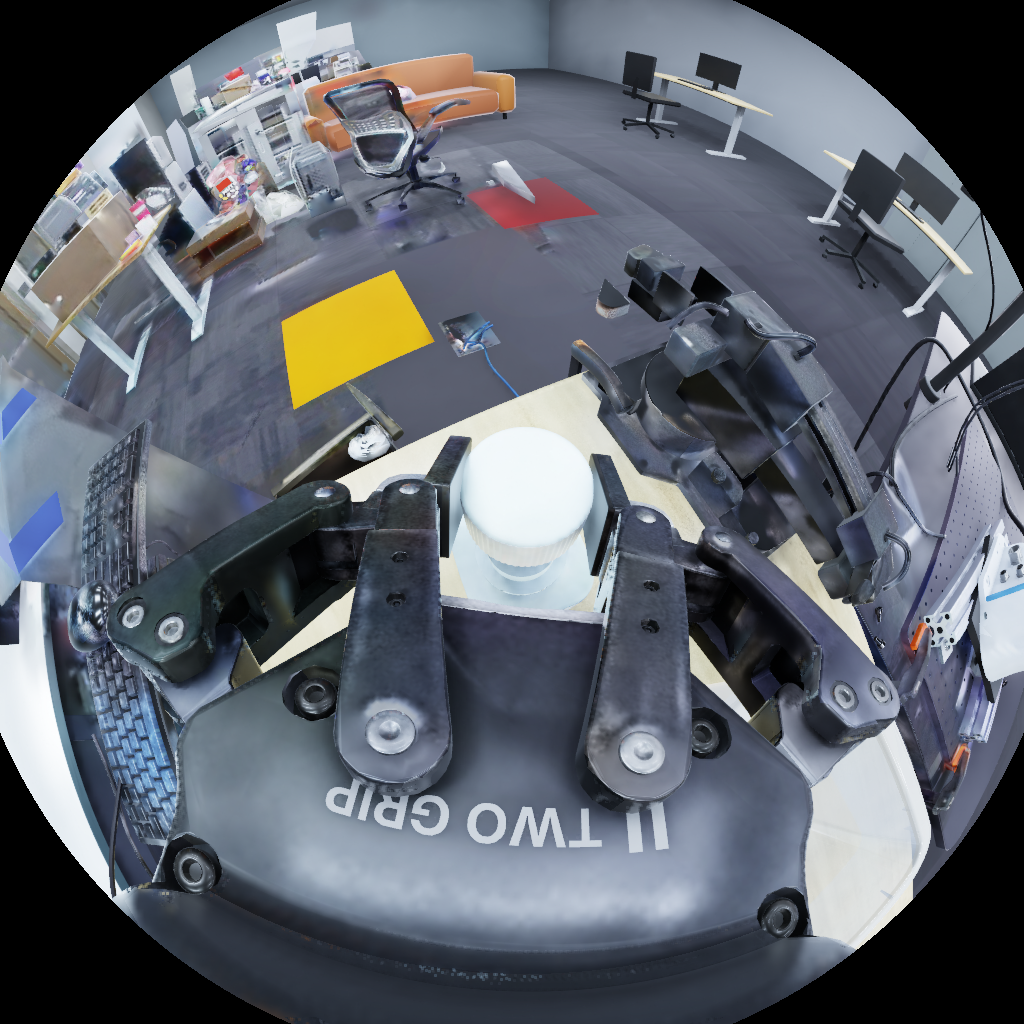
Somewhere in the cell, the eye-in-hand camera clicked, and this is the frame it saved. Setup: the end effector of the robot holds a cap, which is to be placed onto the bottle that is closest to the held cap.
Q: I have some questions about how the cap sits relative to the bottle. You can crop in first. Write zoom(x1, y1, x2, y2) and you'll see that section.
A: zoom(430, 390, 650, 610)
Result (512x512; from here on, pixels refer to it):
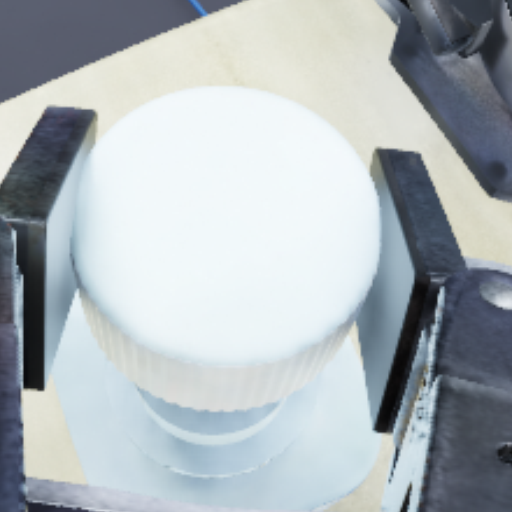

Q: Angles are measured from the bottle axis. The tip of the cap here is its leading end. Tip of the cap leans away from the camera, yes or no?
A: No

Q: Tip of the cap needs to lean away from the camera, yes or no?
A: Yes

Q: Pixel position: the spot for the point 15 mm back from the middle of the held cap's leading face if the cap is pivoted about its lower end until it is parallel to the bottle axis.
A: (221, 238)

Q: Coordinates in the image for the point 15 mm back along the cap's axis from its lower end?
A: (224, 231)

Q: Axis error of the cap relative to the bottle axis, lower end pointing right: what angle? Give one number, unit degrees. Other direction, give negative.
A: -2

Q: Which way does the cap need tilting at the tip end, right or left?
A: Right

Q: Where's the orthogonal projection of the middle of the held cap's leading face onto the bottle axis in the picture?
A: (214, 314)

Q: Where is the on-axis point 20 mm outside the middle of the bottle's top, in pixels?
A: (214, 315)

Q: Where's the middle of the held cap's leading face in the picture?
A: (219, 276)

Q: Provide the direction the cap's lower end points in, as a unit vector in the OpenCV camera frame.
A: [-0.02, 0.38, 0.92]

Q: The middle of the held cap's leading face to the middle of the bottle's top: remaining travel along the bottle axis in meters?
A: Can't tell exactly from nearly end-on: probably 0.0130 to 0.0280 m. A side view would settle it.

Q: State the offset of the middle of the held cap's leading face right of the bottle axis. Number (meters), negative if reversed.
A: 0.0005

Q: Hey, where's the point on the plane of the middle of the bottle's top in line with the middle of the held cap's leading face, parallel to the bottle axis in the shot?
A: (217, 317)

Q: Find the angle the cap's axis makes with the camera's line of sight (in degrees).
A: 23

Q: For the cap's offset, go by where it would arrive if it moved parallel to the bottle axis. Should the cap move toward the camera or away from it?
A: toward

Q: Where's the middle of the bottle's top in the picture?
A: (213, 351)
